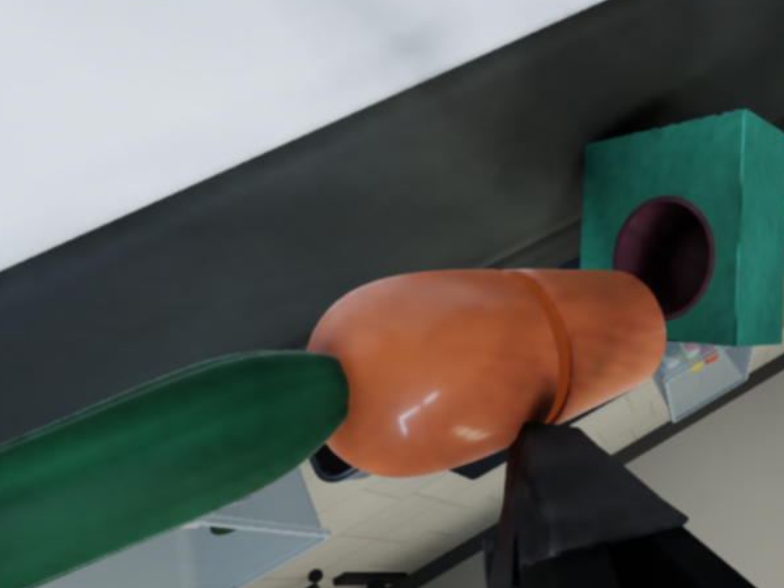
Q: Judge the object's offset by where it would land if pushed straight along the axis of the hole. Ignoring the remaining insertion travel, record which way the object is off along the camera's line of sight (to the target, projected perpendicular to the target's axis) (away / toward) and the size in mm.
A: Toward, 10 mm
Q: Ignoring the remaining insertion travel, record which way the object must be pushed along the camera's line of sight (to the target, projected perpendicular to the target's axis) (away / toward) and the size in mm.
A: Away, 10 mm
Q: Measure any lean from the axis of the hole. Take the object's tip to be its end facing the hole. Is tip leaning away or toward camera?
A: away
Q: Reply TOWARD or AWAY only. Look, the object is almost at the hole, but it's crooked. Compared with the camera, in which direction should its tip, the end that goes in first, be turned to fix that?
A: TOWARD
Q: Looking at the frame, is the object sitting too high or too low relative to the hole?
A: Too low
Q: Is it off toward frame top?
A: No
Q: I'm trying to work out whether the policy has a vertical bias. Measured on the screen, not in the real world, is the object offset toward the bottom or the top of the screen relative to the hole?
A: Bottom
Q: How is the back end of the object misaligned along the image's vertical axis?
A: Tilted down
